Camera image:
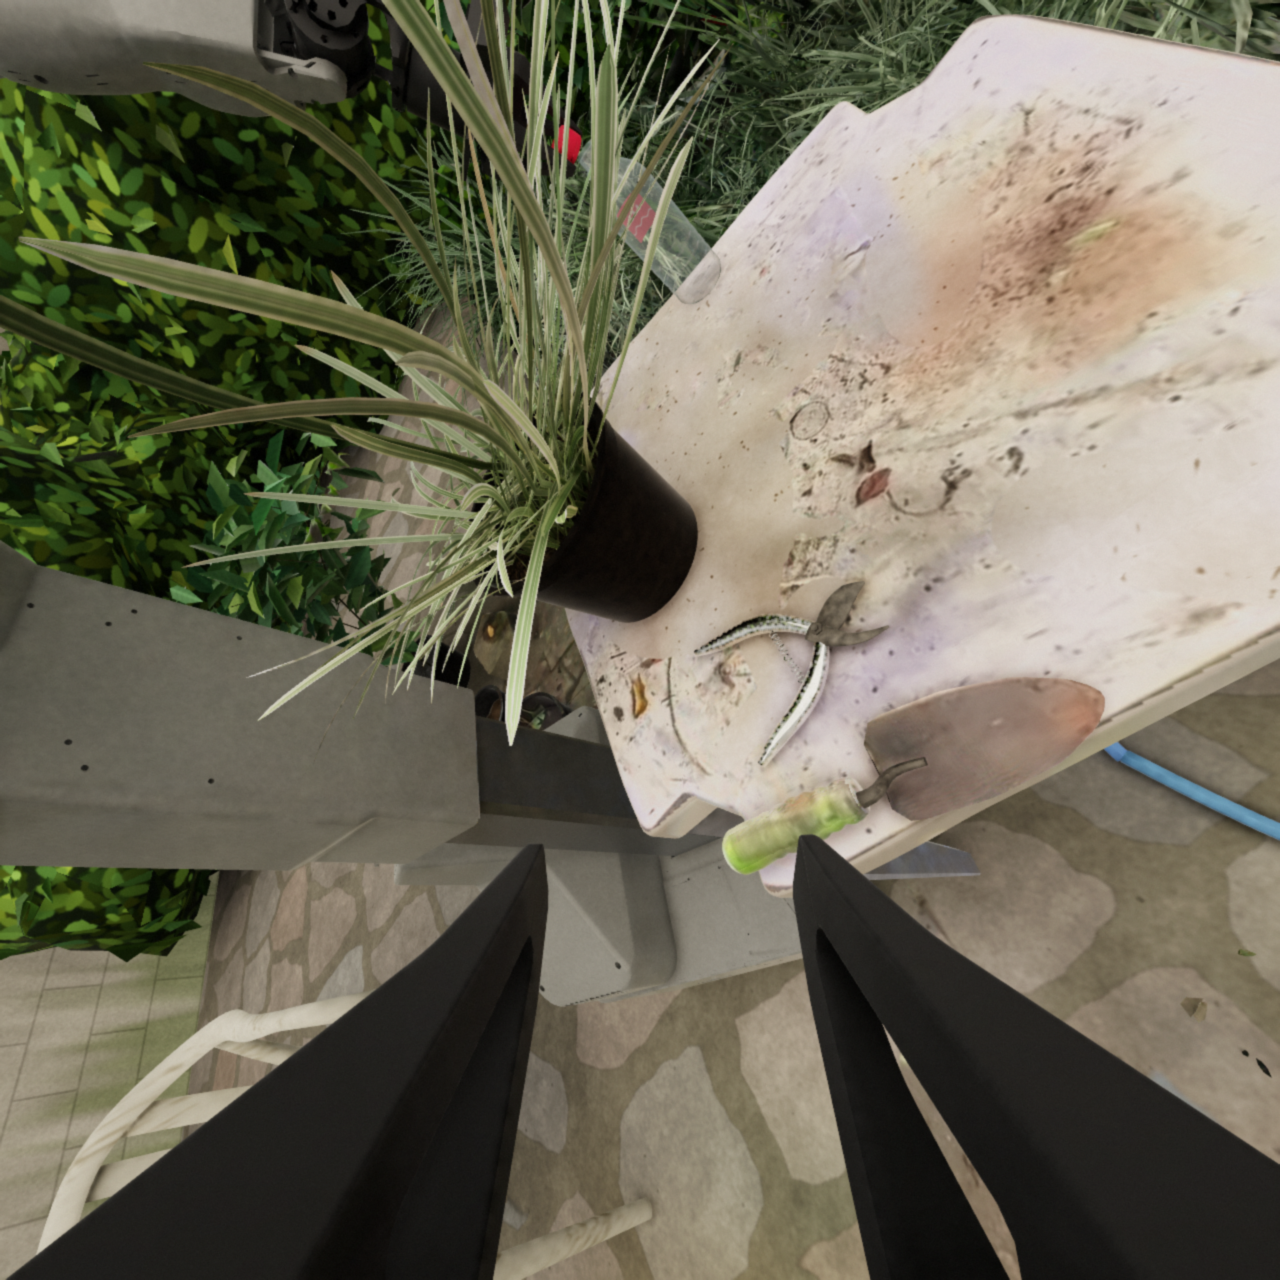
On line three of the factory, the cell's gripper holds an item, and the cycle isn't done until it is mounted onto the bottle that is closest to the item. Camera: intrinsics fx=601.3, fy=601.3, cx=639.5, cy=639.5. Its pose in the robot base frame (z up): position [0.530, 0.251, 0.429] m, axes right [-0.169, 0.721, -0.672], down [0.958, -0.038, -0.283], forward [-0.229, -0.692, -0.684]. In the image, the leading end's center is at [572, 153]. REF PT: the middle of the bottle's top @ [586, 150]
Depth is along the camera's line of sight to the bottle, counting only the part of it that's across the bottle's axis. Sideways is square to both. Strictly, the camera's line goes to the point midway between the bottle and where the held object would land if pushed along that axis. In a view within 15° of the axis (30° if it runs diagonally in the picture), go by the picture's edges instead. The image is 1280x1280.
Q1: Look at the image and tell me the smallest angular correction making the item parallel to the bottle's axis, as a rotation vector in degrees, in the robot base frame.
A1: [-10, -8, 0]
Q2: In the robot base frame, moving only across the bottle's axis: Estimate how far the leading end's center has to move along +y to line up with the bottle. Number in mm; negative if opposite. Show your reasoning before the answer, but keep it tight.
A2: Move right ≈ 10.9 mm, along [-0.60, 0.80, 0.00]
Move farther from the camera ≈ 4.6 mm, along [-0.80, -0.60, 0.00]
y: 10.9 × 0.8 + 4.6 × -0.6 = 6.0 mm
Answer: 6.0
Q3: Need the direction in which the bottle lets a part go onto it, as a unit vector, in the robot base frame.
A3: [0.00, 0.00, -1.00]
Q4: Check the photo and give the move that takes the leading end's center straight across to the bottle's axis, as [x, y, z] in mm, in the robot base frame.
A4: [-10.2, 6.0, 0.0]
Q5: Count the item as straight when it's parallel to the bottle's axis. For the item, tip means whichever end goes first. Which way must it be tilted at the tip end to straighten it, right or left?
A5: left
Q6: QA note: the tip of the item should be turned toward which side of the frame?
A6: Left
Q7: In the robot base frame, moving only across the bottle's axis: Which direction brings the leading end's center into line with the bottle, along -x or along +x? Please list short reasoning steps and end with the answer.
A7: Move right ≈ 10.9 mm, along [-0.60, 0.80, 0.00]
Move farther from the camera ≈ 4.6 mm, along [-0.80, -0.60, 0.00]
x: 10.9 × -0.6 + 4.6 × -0.8 = -10.2 mm
Answer: -x
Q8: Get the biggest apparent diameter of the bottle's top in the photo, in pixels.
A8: 29 px
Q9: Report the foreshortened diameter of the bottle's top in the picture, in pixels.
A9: 9 px
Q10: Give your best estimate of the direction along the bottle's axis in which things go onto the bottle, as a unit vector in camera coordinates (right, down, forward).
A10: [0.67, 0.28, 0.68]
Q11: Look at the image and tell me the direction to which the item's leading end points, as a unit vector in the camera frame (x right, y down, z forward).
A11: [0.80, 0.14, 0.58]
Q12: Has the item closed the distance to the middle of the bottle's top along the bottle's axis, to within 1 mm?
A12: no
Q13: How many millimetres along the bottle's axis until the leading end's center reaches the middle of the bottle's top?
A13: 10.0 mm
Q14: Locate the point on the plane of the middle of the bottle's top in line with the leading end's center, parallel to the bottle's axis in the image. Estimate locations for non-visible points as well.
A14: [580, 162]
